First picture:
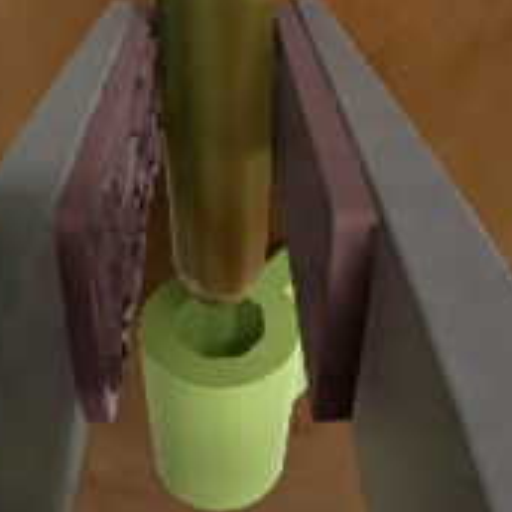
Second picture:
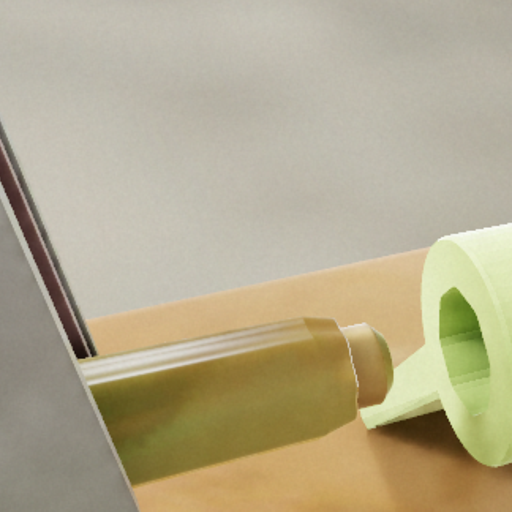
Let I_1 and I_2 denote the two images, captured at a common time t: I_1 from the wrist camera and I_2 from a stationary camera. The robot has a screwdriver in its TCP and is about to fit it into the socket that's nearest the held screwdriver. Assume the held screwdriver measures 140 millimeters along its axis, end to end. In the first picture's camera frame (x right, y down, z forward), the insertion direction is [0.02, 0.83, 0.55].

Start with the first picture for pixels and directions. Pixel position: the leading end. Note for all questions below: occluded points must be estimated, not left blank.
[220, 290]

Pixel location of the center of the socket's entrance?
[220, 323]

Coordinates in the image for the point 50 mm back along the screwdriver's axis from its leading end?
[214, 25]

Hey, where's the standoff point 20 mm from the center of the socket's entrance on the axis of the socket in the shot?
[220, 244]

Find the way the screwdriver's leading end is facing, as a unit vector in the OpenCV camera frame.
[0.04, 0.82, 0.57]

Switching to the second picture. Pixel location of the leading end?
[383, 360]

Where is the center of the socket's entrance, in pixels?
[463, 351]

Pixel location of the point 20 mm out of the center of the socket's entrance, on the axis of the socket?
[310, 389]

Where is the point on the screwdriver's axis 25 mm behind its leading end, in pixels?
[174, 408]

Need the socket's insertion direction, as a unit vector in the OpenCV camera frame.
[0.90, -0.16, 0.41]

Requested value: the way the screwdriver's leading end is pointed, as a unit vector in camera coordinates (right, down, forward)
[0.89, -0.14, 0.43]

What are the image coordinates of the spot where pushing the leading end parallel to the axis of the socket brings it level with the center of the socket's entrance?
[464, 341]

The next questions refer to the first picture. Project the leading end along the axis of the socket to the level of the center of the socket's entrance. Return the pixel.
[220, 330]

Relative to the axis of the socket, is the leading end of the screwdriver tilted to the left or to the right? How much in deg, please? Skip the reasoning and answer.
right, 1°

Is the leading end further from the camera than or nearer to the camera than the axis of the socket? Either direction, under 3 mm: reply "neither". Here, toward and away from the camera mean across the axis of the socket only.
neither

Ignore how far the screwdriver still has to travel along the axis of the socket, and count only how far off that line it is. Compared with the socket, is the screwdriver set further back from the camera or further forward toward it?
Further forward

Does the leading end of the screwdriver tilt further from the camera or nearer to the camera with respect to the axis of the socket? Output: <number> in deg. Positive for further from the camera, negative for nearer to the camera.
1
